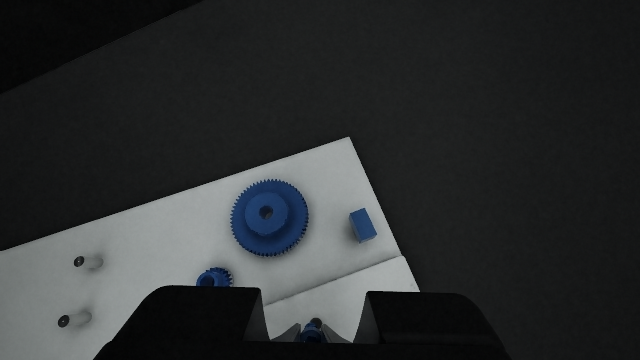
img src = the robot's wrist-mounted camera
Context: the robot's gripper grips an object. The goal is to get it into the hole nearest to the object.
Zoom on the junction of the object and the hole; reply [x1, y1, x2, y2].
[250, 260, 350, 360]
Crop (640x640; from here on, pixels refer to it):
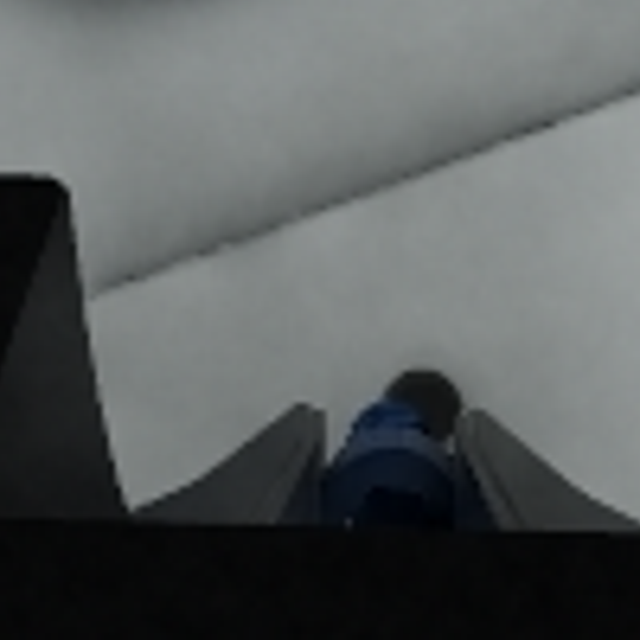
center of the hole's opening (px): (421, 416)
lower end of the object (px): (388, 445)
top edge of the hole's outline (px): (421, 368)
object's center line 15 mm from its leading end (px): (386, 486)
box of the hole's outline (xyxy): [379, 369, 463, 464]
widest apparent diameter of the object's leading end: 94 px
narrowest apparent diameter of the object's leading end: 84 px
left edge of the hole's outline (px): (378, 416)
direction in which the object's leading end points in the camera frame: [-0.02, 0.29, 0.96]
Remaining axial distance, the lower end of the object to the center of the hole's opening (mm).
Hard to tell from nearly end-on: about 3 to 25 mm. A look from the side would settle it.
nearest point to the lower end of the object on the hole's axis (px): (410, 443)
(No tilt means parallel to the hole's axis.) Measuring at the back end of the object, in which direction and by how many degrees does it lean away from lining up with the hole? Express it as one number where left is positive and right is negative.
-4°
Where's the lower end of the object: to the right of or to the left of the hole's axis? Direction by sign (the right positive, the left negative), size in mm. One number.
-2.1
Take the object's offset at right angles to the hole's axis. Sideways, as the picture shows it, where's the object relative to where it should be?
Too far left
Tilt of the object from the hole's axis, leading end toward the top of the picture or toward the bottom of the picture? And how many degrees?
4 deg up
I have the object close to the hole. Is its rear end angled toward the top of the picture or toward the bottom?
Bottom
